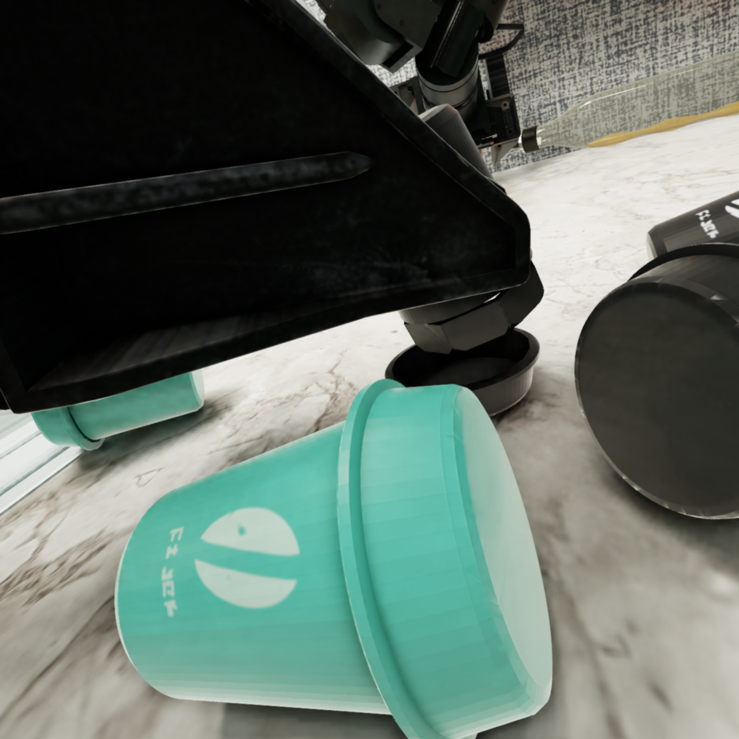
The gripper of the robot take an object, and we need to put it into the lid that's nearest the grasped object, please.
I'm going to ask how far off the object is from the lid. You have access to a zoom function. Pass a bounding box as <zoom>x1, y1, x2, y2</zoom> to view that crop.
<zoom>280, 120, 650, 490</zoom>
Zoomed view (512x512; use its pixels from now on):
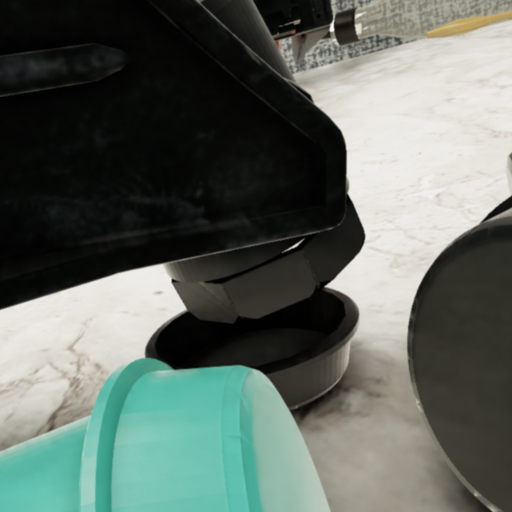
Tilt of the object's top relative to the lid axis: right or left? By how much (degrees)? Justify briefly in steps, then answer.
Bottom at x=273, y=266
10 mm back along its center line: x=247, y=213
If it were straight, that would be at x=262, y=206
The difference has a component of 15.4 px left
At about 6.59 px/mm, that's 15.4 / 6.59 = 2.3 mm
Its top leans asin(2.3 / 10) = 13° that way, so its bottom points right
So: left, 13°
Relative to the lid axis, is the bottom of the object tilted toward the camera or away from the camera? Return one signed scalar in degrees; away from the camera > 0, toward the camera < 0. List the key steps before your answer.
If it were straight, the object would be seen about 71° from end-on
It's seen about 65° from end-on
Its top leans 71 - 65 = 6° toward the camera, so its bottom points away from the camera
So: 6
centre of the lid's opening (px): x=246, y=324
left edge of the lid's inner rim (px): x=155, y=344
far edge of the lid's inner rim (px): x=242, y=292
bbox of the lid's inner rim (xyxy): [155, 286, 345, 371]
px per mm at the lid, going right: 5.9
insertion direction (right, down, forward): [0.27, 0.89, 0.38]
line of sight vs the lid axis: 67°
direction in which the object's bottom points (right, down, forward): [0.50, 0.77, 0.41]
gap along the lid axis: 9.7 mm
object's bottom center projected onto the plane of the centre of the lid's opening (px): x=284, y=319
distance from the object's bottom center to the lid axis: 6.4 mm
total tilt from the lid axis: 15°
